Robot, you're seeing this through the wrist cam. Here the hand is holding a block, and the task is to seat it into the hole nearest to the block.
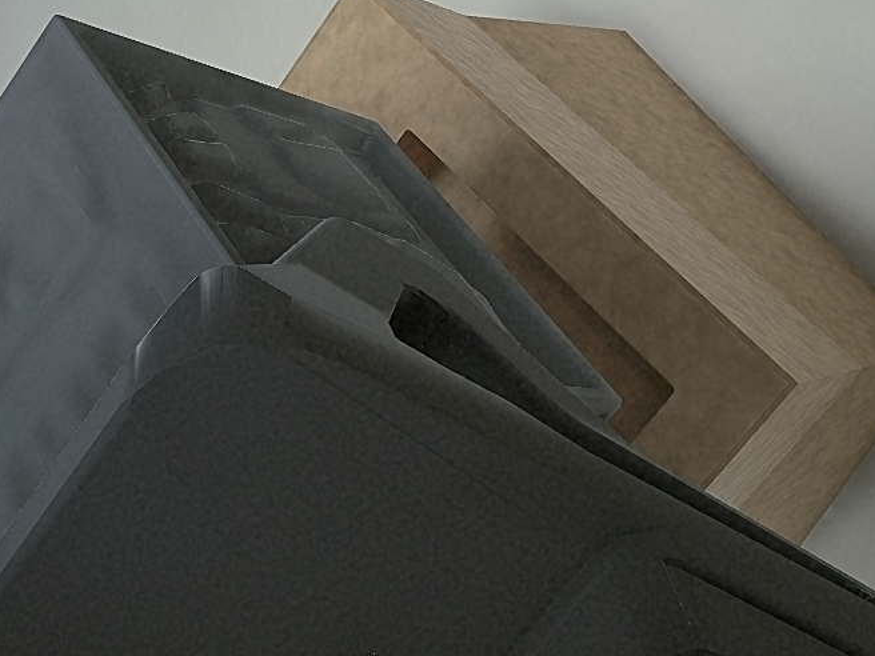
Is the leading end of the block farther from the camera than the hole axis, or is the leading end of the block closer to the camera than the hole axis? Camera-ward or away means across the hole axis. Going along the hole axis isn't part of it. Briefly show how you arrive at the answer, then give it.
Leading end at (366,403), hole at (420,394)
Gap along the axis ≈ 26.6 mm
Pushed straight in, it lands at (468,388)
Its miss has a component of 48.3 px closer to the camera
Scale that way ≈ 5.76 px/mm
Offset = 48.3 / 5.76 = 8.4 mm
=> Closer
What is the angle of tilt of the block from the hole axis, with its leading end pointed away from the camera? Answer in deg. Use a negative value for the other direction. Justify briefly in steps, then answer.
If it were straight, the block would be seen about 34° from end-on
It's seen about 39° from end-on
Its back end leans 39 - 34 = 5° farther from the camera, so its leading end points closer to the camera
=> -5
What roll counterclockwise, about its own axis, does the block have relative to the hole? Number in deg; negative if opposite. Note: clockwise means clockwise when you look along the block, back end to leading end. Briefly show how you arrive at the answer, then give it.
Across its leading end, its midline runs from (252,546) to (490,248)
Matched to the hole, that would run from (253,548) to (489,246)
So it's rolled about 1° clockwise
=> -1
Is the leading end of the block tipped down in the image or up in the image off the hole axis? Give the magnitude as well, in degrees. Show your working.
Leading end at (366,403)
50 mm back along its center line: (47,383)
If it were straight, that would be at (75,443)
The difference has a component of 64.0 px up in the image
At about 10.38 px/mm, that's 64.0 / 10.38 = 6.2 mm
Its back end leans asin(6.2 / 50) = 7° that way, so its leading end points down in the image
=> Down, 7°
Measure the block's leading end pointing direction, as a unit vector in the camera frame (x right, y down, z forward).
[0.57, 0.20, 0.80]
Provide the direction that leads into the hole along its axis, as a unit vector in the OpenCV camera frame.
[0.50, 0.09, 0.86]
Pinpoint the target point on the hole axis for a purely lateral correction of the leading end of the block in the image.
(314,409)
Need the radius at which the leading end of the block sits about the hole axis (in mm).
8.4 mm
